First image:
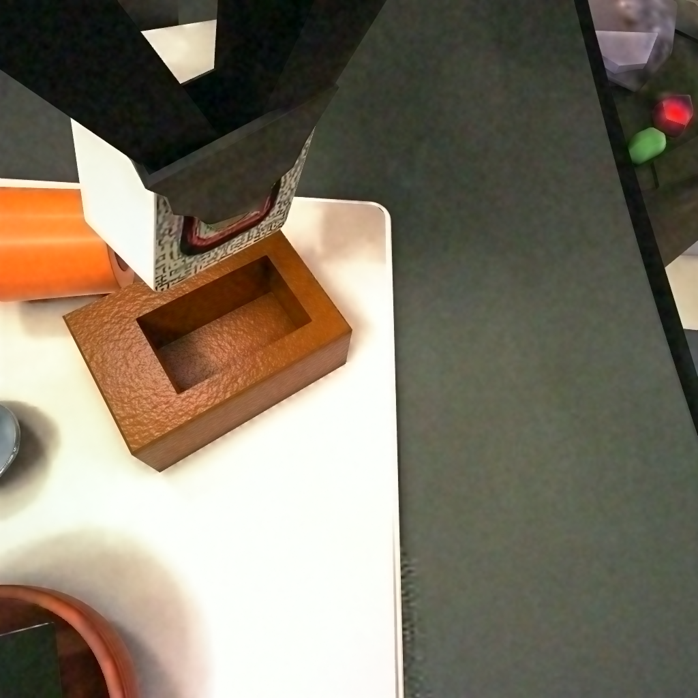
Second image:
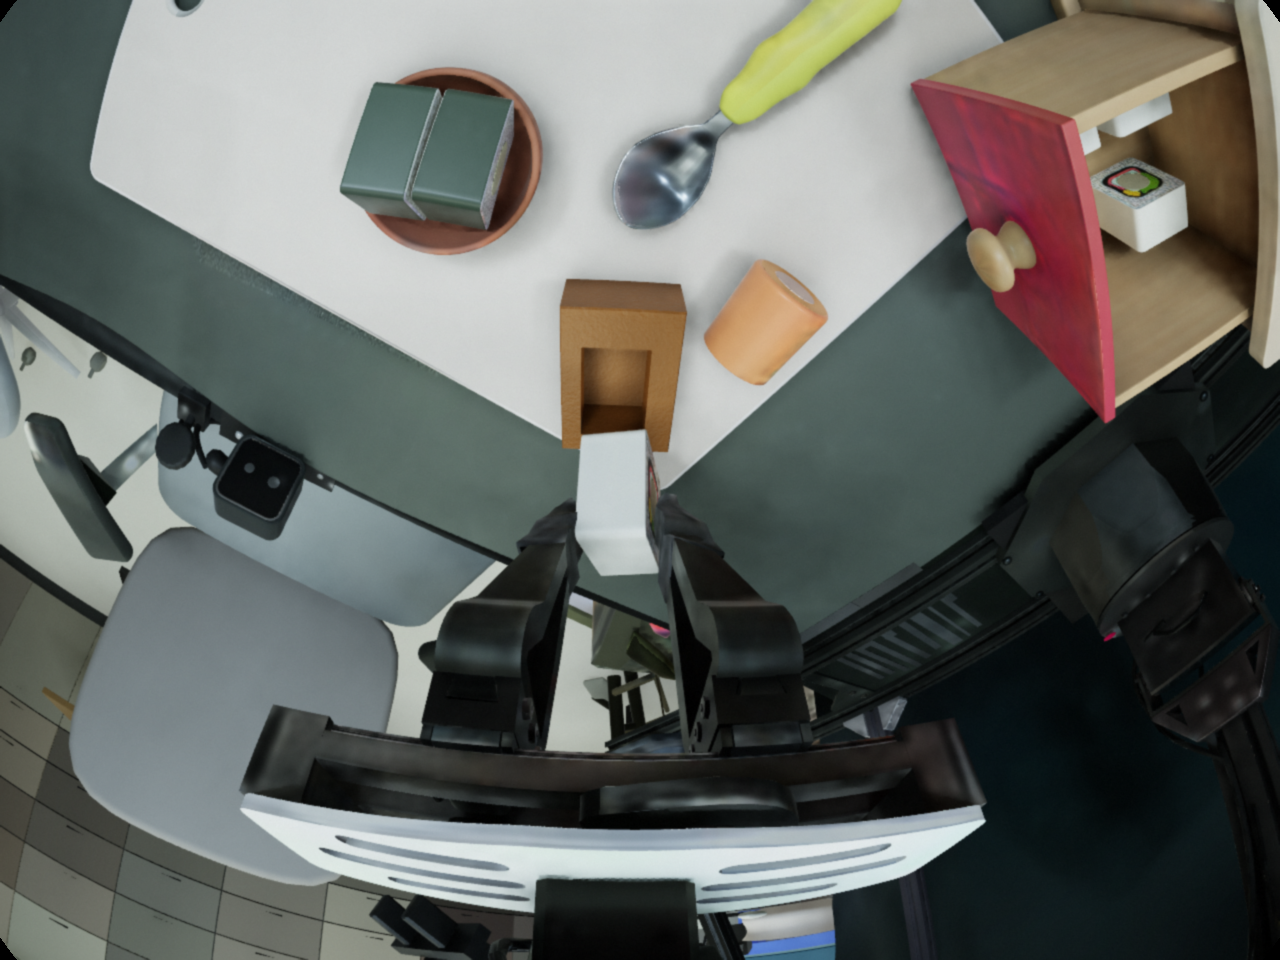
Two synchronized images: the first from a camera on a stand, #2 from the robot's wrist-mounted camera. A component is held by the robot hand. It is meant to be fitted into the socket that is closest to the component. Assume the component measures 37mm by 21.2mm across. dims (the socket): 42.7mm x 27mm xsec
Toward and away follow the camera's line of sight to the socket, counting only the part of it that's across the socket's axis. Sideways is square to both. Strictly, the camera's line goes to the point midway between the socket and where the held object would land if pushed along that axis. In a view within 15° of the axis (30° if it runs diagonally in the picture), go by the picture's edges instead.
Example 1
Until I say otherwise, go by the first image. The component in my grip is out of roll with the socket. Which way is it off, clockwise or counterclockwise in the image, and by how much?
Counterclockwise, by 13.4°.
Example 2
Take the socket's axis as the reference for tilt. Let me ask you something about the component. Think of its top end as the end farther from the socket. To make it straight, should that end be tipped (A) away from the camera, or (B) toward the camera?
B
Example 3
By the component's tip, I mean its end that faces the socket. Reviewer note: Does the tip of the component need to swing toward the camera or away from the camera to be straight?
The tip needs to swing 3.2° away from the camera.
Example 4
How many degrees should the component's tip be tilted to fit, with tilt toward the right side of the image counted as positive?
16.8°
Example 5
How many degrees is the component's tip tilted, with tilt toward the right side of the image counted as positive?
-16.8°
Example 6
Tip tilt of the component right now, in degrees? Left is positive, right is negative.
+16.8°
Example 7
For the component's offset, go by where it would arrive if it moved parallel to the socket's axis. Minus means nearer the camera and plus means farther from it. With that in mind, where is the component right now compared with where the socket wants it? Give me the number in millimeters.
+3.8 mm
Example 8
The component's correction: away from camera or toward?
Toward the camera.
